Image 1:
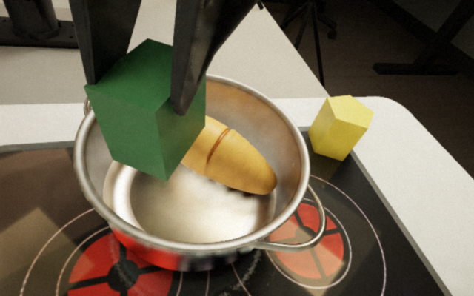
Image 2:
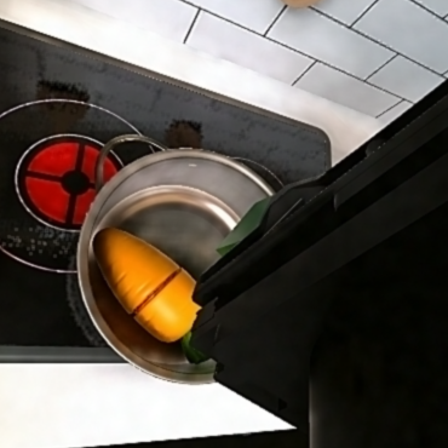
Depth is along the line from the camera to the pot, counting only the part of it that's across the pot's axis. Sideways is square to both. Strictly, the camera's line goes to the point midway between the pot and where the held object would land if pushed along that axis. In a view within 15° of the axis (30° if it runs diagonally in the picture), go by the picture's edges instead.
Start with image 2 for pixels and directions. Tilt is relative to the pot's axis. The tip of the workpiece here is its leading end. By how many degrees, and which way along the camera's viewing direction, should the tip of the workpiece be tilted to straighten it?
4° away from the camera
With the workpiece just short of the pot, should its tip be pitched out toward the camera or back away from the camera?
Back away from the camera
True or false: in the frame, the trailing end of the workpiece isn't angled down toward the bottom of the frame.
False
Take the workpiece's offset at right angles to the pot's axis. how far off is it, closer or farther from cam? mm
farther, 23.1 mm
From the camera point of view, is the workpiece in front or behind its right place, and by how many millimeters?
Behind, 23.1 mm
